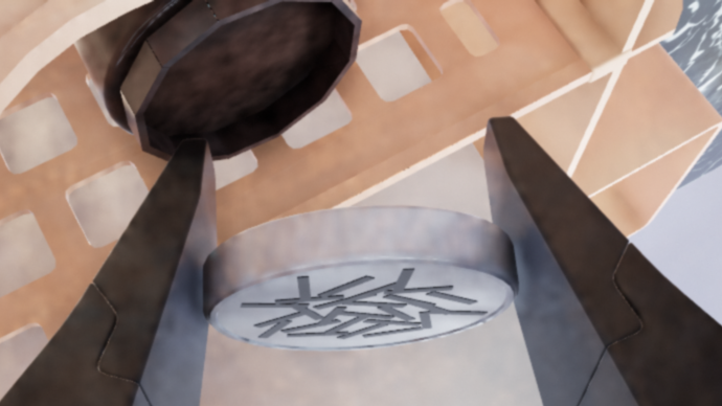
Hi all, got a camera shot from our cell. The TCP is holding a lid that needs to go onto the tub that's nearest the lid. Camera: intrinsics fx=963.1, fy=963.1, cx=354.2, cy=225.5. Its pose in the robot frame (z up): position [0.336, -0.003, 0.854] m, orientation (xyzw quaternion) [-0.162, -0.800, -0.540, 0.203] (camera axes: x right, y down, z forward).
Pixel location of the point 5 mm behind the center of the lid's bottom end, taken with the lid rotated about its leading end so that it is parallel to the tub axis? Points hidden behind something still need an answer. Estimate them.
(374, 288)
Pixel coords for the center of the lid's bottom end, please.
(358, 262)
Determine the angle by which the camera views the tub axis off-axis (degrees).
60.3 deg
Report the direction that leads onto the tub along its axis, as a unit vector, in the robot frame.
[0.00, 0.00, -1.00]
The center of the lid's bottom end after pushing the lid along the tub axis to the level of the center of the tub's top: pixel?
(254, 93)
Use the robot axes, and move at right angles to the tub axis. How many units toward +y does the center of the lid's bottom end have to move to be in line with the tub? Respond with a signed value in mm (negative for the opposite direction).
-2.5
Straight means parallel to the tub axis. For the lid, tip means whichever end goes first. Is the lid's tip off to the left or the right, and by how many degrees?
The right, 25.6°
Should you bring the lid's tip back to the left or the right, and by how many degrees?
The left, 25.6°
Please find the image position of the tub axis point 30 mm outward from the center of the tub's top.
(342, 230)
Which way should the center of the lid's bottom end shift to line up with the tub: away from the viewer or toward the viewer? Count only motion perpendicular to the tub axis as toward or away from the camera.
toward
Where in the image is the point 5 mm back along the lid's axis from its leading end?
(360, 292)
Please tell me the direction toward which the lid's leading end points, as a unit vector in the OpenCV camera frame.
[-0.07, -0.93, 0.36]
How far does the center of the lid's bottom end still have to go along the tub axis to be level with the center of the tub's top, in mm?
35.0 mm
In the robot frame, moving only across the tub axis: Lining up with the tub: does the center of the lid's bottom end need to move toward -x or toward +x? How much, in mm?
-x, 0.2 mm
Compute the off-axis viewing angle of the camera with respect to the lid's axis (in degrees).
70.9 deg
